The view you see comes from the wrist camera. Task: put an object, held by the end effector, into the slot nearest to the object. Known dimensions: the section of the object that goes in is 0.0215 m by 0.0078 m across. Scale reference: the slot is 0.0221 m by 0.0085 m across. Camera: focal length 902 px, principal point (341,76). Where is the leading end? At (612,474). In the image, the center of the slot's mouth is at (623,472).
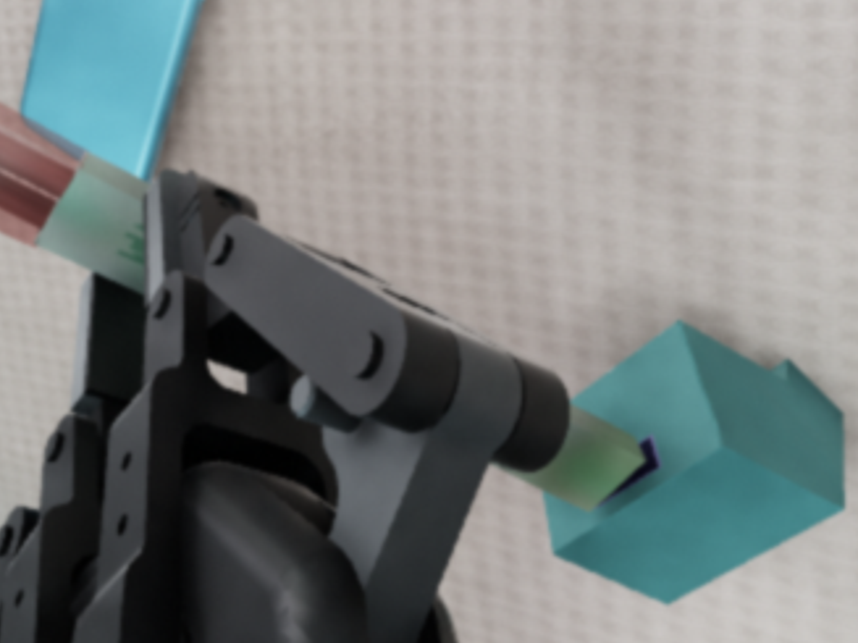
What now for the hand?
Turn the object 11.0° clockwise, as seen from its tail end. Move the object 1.8 mm up in the image and 1.6 mm away from the camera. Then slide it straight in.
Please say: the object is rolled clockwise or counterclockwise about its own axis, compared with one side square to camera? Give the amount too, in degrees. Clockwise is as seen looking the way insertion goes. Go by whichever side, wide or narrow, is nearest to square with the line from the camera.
clockwise, 33.6°
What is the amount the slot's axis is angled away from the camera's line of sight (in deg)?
47.7°
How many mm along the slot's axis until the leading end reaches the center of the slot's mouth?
4.5 mm
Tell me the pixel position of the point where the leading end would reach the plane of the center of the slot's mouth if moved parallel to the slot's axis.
(625,480)
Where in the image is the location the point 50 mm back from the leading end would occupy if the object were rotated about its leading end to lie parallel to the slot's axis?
(460,401)
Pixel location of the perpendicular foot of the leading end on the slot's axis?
(610,465)
